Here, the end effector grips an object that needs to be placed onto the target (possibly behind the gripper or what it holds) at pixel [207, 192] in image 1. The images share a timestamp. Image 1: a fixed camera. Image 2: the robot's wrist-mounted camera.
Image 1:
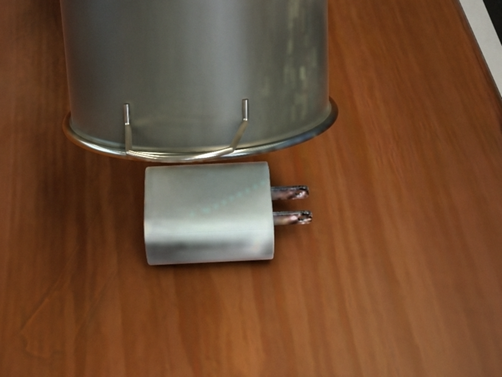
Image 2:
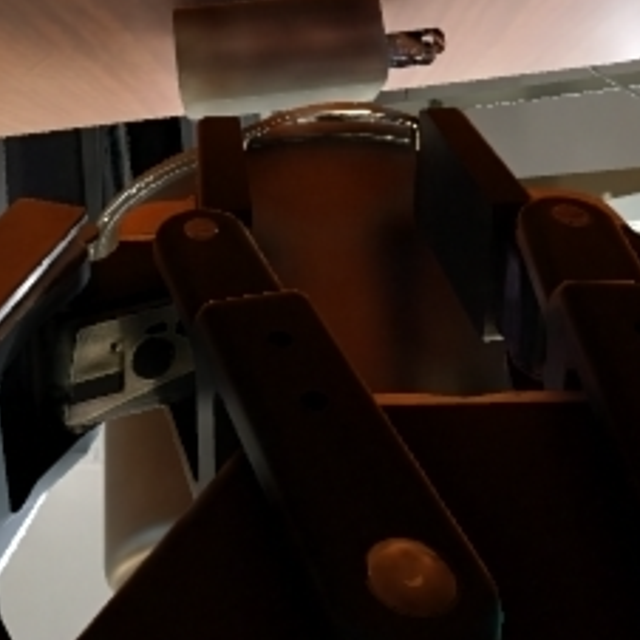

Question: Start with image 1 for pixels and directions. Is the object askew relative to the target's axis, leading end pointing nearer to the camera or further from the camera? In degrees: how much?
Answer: 28° nearer
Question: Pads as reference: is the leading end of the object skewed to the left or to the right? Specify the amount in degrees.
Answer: 1° left
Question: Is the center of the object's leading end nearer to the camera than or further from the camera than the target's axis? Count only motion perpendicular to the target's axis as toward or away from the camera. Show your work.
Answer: Image 1: leading end at (201, 117), target at (207, 192)
Image 2: leading end at (299, 247), target at (281, 103)
Let g be the gap along the axis, d the offset away from image 1's camera, and s the offset to the right in image 1
s ≈ -0.3 mm
In image 1 it looks 26.2 mm out along the axis: 0.67 g + 0.75 d = 26.2
In image 2 it looks 33.0 mm out along the axis: 0.99 g - 0.16 d = 33.0
Solving: g = 34.1 mm, d = 4.5 mm
=> Further
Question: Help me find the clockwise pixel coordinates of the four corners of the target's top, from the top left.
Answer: (144, 165), (268, 160), (273, 220), (142, 226)
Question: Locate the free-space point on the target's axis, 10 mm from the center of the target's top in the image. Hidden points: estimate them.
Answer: (206, 174)
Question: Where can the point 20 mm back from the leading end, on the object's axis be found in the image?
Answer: (198, 61)
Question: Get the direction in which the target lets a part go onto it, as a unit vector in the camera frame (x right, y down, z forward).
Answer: [0.01, 0.67, 0.74]
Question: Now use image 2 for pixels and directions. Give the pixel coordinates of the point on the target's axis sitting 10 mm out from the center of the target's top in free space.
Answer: (287, 144)
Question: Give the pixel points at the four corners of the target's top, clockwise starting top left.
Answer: (179, 103), (391, 80), (373, 102), (187, 122)
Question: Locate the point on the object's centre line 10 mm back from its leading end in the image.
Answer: (305, 287)
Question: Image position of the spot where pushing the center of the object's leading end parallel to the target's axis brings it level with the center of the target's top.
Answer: (280, 100)
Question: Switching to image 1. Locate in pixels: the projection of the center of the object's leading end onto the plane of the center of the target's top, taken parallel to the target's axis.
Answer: (205, 183)
